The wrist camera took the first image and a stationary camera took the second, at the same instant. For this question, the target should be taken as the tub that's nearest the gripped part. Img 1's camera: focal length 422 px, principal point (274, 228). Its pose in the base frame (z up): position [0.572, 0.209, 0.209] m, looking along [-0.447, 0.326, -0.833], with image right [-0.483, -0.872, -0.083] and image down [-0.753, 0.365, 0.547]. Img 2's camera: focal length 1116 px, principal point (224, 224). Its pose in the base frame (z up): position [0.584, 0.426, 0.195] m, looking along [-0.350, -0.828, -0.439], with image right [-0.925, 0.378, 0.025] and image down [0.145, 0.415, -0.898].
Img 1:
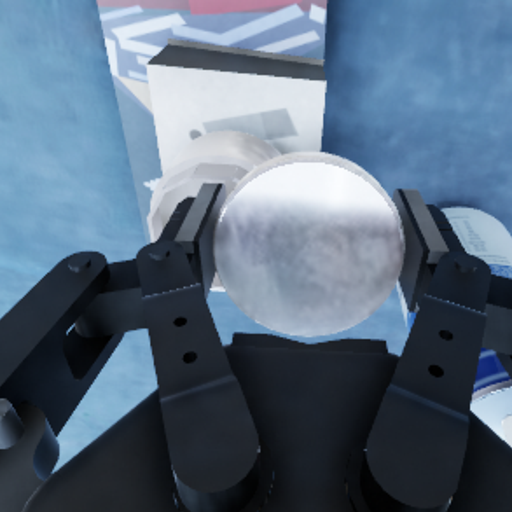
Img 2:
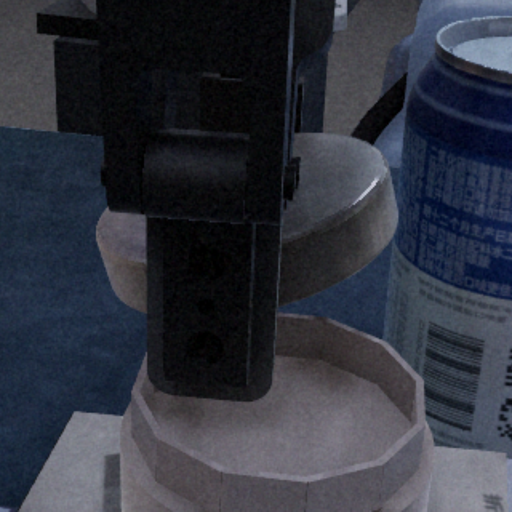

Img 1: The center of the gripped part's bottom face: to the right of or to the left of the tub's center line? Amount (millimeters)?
Right, 31 mm
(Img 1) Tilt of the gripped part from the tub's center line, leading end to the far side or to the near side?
Far side
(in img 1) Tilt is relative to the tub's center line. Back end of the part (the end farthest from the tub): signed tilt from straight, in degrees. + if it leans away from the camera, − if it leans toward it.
-15°
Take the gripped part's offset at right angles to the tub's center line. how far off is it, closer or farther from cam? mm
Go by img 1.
closer, 14 mm
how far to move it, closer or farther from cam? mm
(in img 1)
farther, 14 mm
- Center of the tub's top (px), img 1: (217, 238)
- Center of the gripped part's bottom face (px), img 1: (306, 239)
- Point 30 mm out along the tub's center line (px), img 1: (198, 293)
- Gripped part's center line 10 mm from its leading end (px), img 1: (307, 250)
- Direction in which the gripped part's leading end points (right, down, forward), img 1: [0.07, -0.30, 0.95]
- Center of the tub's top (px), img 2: (280, 385)
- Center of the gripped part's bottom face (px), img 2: (253, 246)
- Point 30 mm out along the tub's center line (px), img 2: (288, 232)
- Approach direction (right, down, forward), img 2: [-0.03, 0.90, 0.44]
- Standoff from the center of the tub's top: 10 mm
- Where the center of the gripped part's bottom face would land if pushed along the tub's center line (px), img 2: (251, 291)
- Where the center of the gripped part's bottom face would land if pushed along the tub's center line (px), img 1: (307, 223)
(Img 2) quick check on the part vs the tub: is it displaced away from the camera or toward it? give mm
away from the camera, 33 mm
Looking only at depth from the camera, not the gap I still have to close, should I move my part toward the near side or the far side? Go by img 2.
Toward the near side.
